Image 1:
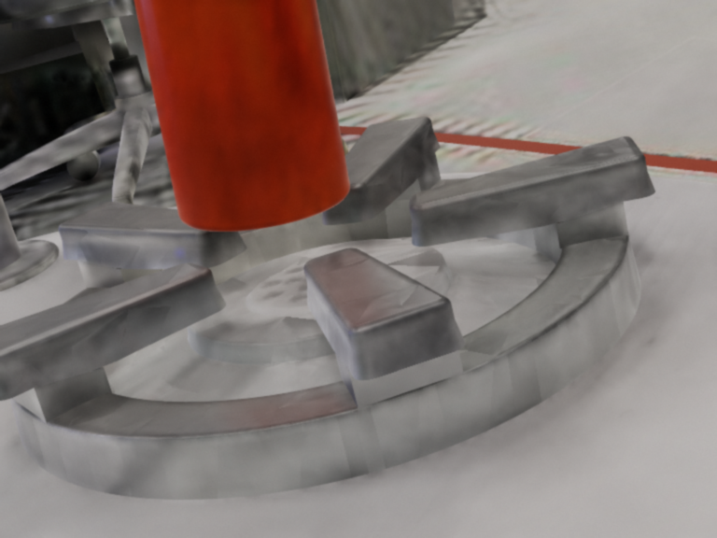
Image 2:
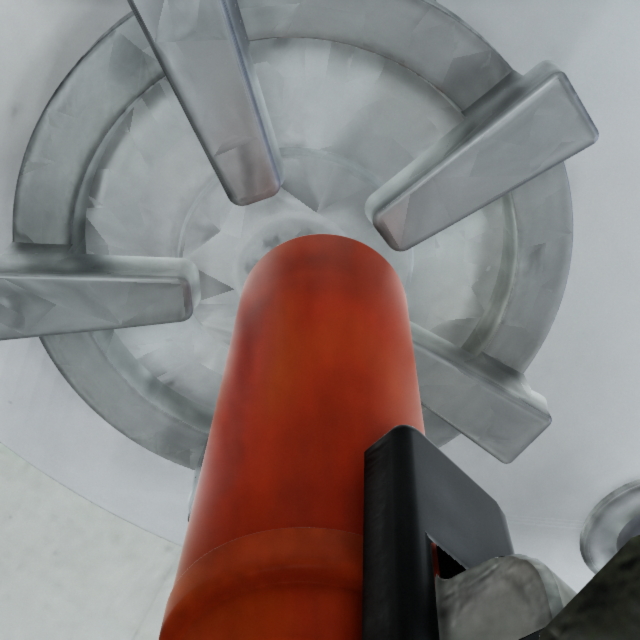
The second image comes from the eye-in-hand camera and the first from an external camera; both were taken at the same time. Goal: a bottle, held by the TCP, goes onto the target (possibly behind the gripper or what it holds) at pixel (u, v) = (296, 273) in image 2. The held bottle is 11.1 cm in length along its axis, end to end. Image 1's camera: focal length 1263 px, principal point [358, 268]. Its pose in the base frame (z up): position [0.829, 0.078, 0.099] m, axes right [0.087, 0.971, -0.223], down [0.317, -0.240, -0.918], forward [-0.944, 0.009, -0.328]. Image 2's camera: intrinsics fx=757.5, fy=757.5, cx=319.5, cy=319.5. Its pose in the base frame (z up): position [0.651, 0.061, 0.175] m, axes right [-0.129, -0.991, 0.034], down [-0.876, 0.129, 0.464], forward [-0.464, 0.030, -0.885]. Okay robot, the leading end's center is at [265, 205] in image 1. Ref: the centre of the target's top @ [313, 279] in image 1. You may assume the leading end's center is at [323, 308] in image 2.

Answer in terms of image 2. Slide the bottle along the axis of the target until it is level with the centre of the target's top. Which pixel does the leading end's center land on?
[320, 275]
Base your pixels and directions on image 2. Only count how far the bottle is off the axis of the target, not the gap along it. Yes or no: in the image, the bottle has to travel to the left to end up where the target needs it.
Yes
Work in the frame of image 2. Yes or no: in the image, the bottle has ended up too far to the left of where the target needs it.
No
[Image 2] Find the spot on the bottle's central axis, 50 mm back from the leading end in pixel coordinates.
[311, 456]
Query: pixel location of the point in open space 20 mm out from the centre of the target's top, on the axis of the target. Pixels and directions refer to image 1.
[290, 189]
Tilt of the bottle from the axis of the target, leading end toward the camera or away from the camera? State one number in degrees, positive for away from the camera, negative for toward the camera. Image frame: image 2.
-0.7
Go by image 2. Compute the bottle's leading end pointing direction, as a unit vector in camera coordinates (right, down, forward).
[0.04, -0.48, 0.88]
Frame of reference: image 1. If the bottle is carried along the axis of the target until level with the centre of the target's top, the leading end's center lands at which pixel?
[286, 283]
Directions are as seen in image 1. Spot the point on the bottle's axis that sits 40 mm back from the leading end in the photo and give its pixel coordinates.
[230, 11]
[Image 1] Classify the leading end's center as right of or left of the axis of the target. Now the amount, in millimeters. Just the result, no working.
left, 5.7 mm
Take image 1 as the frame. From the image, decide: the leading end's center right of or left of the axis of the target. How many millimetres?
left, 5.7 mm
